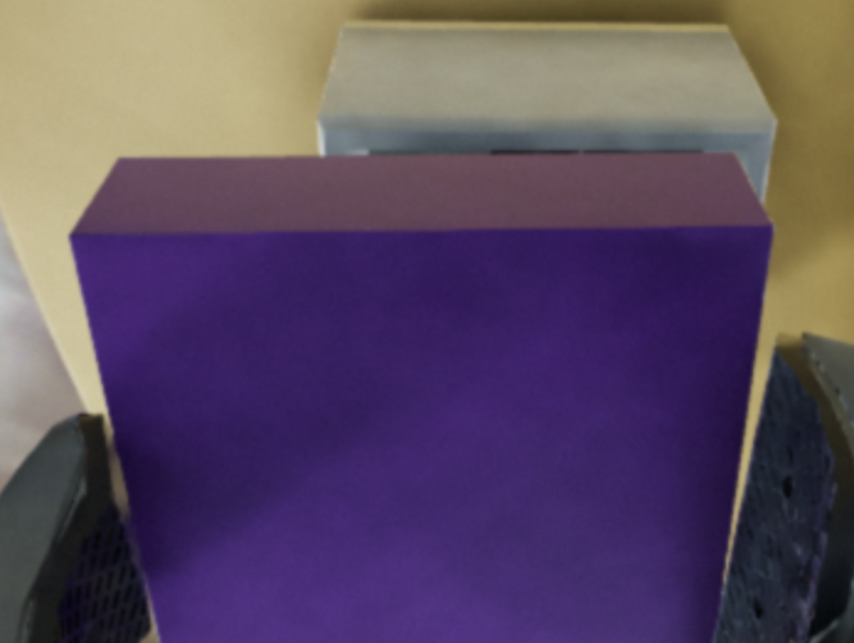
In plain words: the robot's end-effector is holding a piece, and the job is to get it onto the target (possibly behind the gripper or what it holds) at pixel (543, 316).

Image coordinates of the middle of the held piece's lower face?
(440, 402)

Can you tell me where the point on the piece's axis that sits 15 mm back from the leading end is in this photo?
(438, 484)

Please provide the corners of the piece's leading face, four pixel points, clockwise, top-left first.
(116, 156), (736, 151), (684, 589), (202, 604)

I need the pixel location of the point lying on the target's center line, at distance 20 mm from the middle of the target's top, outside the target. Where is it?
(551, 409)

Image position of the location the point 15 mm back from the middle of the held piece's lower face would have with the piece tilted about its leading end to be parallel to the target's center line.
(436, 489)

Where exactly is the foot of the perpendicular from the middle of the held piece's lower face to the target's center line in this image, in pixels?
(551, 410)

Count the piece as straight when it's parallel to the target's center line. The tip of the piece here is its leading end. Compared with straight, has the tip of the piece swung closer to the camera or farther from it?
farther

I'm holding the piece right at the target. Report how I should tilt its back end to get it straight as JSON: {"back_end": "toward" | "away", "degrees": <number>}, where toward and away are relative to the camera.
{"back_end": "away", "degrees": 3}

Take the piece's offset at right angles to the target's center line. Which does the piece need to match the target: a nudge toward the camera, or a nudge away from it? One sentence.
It needs a nudge away from the camera.

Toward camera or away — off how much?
1.7 mm toward the camera.

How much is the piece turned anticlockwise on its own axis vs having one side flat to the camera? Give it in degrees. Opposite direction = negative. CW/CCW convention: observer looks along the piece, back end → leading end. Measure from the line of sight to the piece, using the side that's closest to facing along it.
3

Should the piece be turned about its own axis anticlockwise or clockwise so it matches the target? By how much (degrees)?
0 degrees
